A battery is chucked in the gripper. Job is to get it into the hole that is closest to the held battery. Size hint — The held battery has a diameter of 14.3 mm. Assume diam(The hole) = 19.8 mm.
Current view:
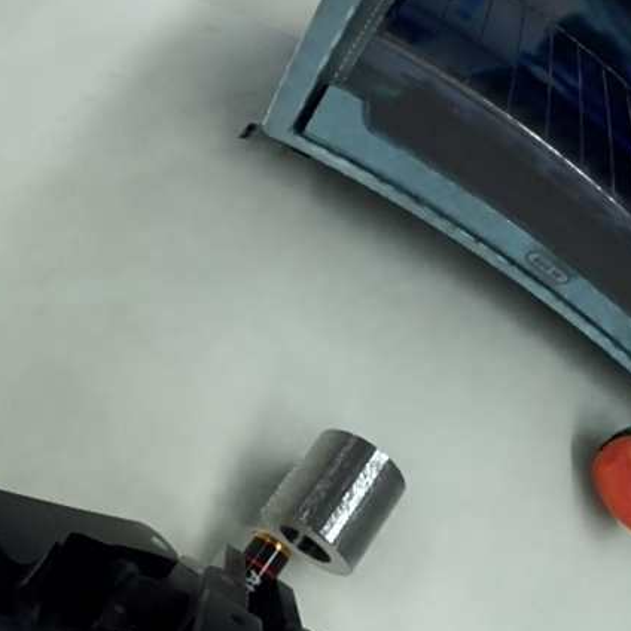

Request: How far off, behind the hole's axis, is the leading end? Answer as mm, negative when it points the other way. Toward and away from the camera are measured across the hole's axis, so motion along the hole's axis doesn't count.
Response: 4

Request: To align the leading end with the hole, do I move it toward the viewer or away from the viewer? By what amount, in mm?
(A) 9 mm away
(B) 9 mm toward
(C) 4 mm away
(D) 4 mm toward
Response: D
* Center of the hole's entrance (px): x=305, y=544
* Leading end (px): x=274, y=543
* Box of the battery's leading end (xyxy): [256, 530, 292, 556]
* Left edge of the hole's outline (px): x=279, y=526
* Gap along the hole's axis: 4 mm
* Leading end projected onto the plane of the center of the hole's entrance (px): x=282, y=532
